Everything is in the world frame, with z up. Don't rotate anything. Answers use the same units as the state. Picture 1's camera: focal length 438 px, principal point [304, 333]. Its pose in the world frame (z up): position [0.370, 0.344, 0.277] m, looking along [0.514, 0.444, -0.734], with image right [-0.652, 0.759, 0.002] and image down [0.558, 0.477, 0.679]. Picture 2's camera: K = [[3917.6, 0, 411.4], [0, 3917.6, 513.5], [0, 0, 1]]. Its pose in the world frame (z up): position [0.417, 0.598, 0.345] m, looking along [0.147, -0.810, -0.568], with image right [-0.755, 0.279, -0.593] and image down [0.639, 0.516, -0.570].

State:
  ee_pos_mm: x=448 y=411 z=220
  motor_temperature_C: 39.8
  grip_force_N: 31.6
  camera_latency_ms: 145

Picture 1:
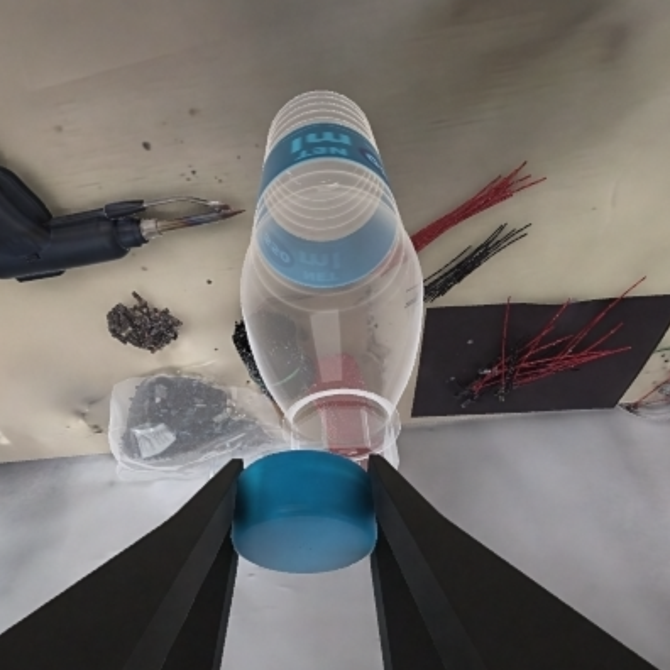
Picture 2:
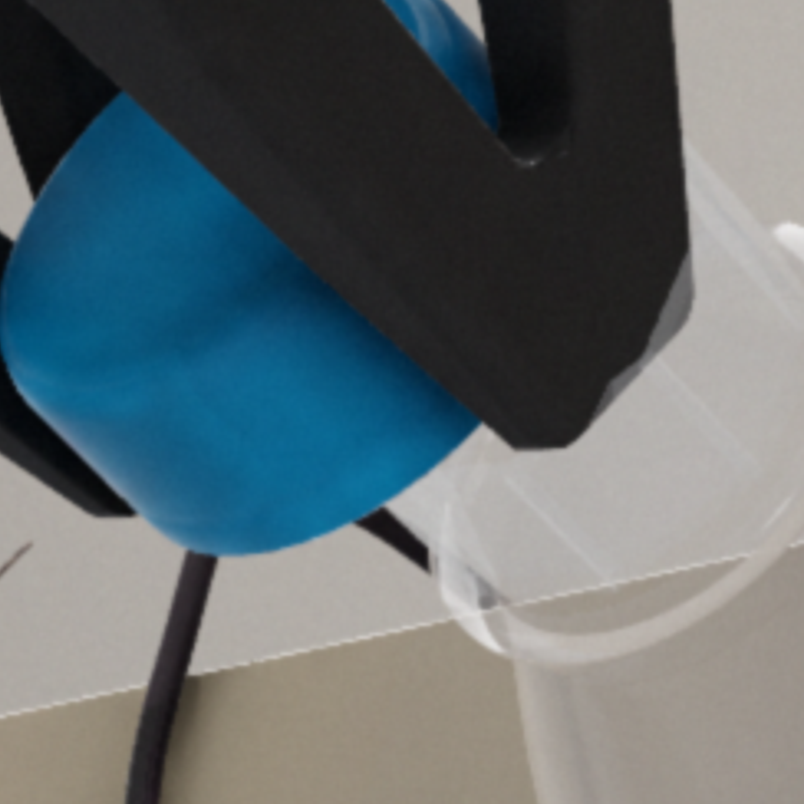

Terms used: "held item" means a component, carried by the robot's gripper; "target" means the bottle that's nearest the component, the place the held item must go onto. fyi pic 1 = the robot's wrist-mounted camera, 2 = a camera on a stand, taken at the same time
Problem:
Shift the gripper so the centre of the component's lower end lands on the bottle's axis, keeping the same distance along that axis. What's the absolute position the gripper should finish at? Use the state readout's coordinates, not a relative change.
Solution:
x=440 y=417 z=220
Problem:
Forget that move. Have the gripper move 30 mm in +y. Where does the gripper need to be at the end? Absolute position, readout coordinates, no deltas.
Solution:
x=448 y=441 z=220
